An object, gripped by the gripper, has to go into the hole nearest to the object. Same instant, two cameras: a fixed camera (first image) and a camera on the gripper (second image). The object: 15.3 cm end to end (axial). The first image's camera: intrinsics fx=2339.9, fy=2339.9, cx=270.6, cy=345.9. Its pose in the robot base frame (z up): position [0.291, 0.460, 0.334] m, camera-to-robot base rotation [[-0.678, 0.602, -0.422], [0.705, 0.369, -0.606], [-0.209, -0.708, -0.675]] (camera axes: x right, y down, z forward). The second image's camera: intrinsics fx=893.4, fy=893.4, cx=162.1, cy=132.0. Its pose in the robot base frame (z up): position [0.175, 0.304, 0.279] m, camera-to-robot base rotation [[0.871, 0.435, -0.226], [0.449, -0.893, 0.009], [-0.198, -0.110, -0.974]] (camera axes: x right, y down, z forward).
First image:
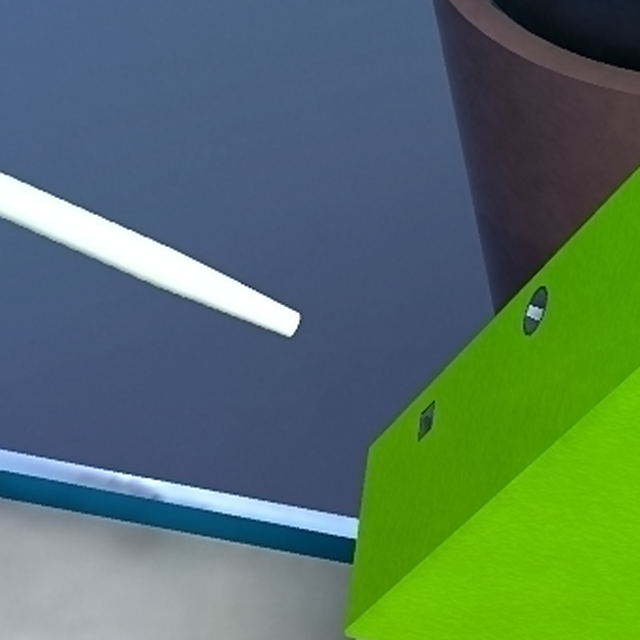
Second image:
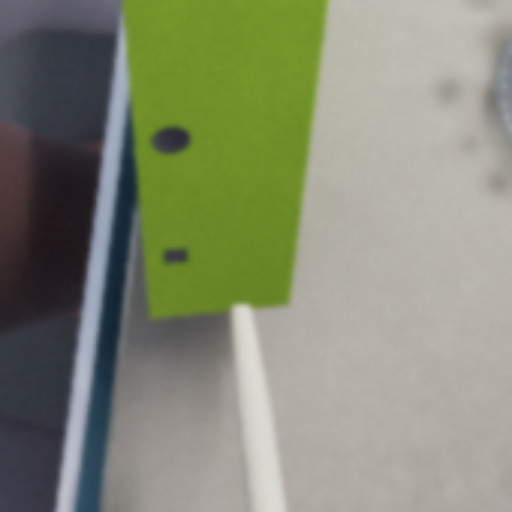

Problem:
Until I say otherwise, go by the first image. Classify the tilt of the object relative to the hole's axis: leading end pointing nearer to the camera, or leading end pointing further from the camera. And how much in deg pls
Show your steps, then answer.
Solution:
Leading end at (296, 326)
30 mm back along its center line: (77, 228)
If it were straight, that would be at (65, 250)
The difference has a component of 2.4 px nearer to the camera
At about 1.24 px/mm, that's 2.4 / 1.24 = 1.9 mm
Its rear end leans asin(1.9 / 30) = 4° that way, so its leading end points further from the camera
So: 4 degrees further
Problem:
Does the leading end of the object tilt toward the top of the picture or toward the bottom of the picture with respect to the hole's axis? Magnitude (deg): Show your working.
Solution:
Leading end at (296, 326)
30 mm back along its center line: (77, 228)
If it were straight, that would be at (65, 250)
The difference has a component of 24.9 px toward the top of the picture
At about 8.37 px/mm, that's 24.9 / 8.37 = 3.0 mm
Its rear end leans asin(3.0 / 30) = 6° that way, so its leading end points toward the bottom of the picture
So: 6 degrees down
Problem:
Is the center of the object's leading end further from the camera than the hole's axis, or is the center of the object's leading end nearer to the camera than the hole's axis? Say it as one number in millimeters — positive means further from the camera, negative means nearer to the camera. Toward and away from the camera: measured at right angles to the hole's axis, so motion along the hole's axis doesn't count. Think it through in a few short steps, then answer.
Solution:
The first image: leading end at (296, 326), hole at (535, 310)
The second image: leading end at (240, 308), hole at (171, 140)
Let g be the gap along the axis, d the offset away from the first image's camera, and s the offset downward in the first image
s ≈ 11.1 mm
In the first image it looks 27.0 mm out along the axis: 0.94 g + 0.34 d - 0.01 s = 27.0
In the second image it looks 7.1 mm across the axis (right is positive): -0.61 d + 0.8 s = 7.1
Solving: g = 27.8 mm, d = 2.9 mm
So: 2.9
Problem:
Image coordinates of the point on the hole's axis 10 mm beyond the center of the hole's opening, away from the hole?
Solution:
(462, 286)
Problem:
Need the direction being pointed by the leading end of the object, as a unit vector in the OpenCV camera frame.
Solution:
[0.87, 0.38, 0.30]
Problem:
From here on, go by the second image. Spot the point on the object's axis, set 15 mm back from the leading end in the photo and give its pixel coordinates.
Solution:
(251, 394)
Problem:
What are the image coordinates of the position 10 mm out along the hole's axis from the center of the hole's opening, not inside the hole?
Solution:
(177, 186)
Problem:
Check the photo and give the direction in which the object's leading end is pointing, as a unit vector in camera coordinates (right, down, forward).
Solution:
[-0.04, -0.65, 0.76]
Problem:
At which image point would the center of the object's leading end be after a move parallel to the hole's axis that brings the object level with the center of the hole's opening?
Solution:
(216, 170)
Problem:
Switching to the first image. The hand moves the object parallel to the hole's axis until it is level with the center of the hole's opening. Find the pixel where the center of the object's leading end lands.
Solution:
(499, 392)
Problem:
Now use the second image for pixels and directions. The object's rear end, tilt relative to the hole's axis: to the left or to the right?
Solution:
left
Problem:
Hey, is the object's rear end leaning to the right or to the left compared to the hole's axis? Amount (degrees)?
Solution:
2 degrees left
